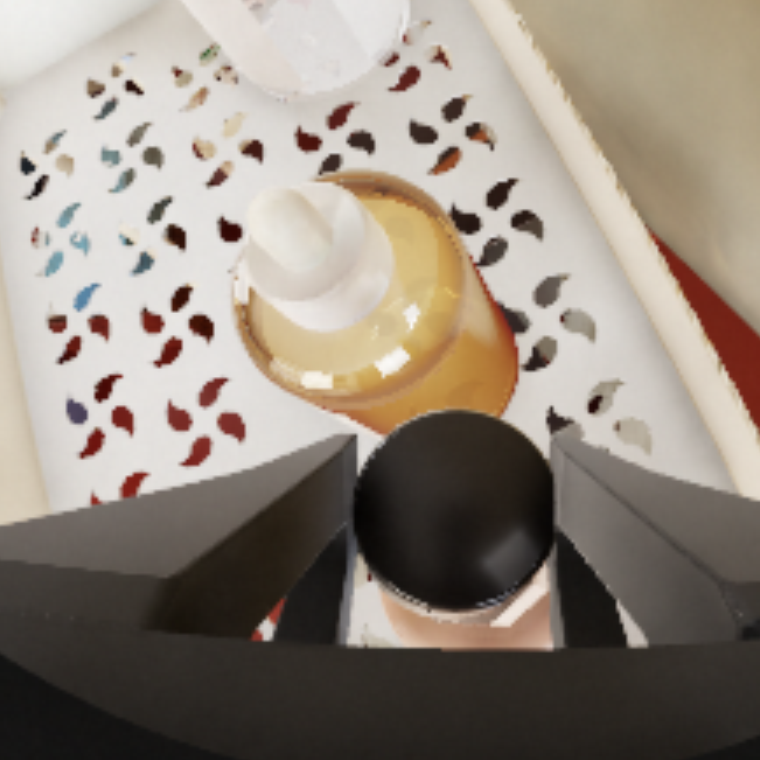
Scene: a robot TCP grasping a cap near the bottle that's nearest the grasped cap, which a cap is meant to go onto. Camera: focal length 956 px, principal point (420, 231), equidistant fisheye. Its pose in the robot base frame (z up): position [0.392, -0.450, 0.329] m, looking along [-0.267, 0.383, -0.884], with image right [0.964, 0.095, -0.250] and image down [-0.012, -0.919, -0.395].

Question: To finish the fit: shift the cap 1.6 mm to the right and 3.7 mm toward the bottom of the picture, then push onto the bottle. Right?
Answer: No. Tilt the cap's tail end 13 degrees to the left, pivoting on its leading end. Then make that move, and guide it straight on.
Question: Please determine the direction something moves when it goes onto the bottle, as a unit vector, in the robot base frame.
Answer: [0.00, 0.00, -1.00]
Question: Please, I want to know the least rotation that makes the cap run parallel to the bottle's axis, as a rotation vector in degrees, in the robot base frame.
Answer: [2, -12, 0]
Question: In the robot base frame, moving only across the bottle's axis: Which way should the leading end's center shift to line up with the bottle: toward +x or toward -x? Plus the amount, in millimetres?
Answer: 2.0 mm +x
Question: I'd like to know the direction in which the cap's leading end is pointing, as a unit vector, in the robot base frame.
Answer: [-0.22, -0.03, -0.98]
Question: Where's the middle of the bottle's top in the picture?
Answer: (465, 555)
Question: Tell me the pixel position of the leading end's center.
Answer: (449, 528)
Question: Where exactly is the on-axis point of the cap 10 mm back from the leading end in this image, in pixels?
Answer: (448, 519)
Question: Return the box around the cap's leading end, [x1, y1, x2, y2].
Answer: [357, 440, 540, 618]
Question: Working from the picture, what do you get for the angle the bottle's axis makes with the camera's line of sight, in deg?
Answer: 13
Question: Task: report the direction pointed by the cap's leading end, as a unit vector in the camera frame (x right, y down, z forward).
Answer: [0.03, 0.41, 0.91]
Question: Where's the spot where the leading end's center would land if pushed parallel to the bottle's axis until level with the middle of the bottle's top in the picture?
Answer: (454, 530)
